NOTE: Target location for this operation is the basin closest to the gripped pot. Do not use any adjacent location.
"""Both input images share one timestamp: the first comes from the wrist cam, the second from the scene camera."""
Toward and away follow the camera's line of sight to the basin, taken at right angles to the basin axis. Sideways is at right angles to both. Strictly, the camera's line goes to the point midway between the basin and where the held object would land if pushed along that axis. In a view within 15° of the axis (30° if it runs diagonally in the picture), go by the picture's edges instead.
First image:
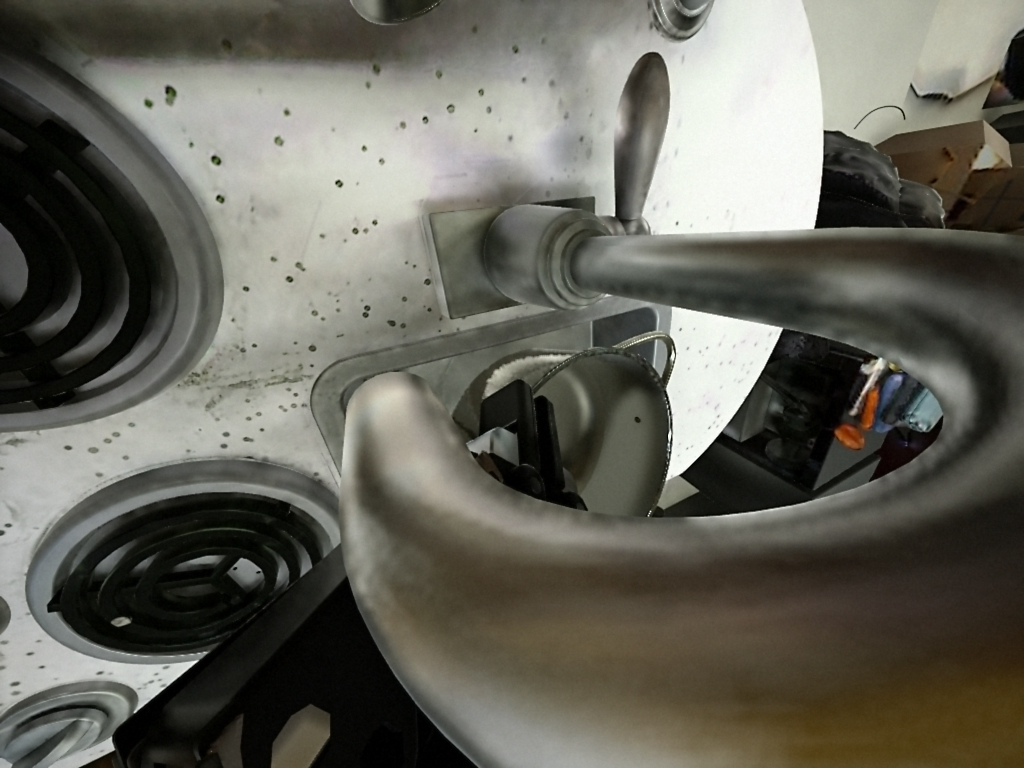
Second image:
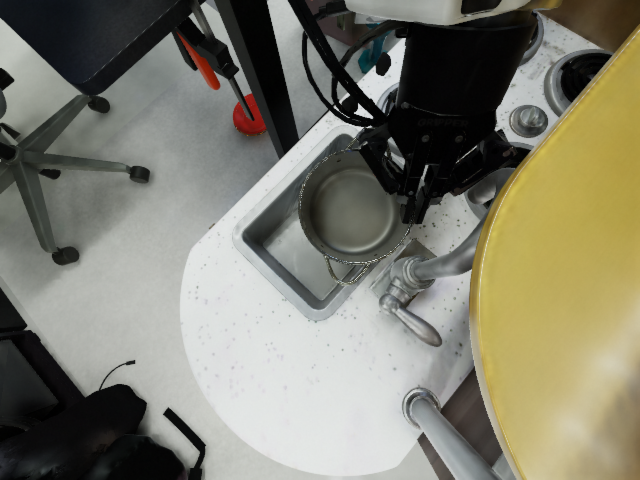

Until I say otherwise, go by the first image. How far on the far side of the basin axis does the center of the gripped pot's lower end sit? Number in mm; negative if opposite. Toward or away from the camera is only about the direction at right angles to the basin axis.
-29
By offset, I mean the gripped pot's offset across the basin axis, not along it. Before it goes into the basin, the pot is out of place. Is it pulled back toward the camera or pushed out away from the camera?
Pulled back
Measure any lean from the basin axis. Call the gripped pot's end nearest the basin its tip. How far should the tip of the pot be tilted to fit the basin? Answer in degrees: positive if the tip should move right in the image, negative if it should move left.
+13°
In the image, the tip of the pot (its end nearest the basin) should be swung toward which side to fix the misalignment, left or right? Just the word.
right
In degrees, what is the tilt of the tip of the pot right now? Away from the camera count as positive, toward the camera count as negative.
+3°
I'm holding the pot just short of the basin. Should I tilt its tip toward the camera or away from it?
Toward the camera.
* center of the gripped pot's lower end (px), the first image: (522, 438)
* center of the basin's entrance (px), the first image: (534, 438)
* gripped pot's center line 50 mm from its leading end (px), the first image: (578, 470)
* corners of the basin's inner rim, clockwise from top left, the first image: (332, 386), (660, 302), (643, 466), (408, 573)
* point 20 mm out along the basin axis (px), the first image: (547, 453)
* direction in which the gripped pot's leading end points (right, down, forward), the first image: [-0.55, -0.19, 0.82]
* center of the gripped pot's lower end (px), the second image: (353, 211)
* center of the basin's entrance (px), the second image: (331, 215)
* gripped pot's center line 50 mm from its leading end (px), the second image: (355, 207)
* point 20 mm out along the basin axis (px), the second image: (331, 211)
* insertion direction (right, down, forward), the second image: [0.06, 0.21, 0.98]
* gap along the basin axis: 24 mm
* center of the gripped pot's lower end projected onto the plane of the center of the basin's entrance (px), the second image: (352, 216)
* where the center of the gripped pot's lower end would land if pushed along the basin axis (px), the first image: (508, 421)
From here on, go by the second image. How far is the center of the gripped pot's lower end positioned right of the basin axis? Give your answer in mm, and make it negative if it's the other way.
29
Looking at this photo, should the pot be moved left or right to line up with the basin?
It should be moved left.
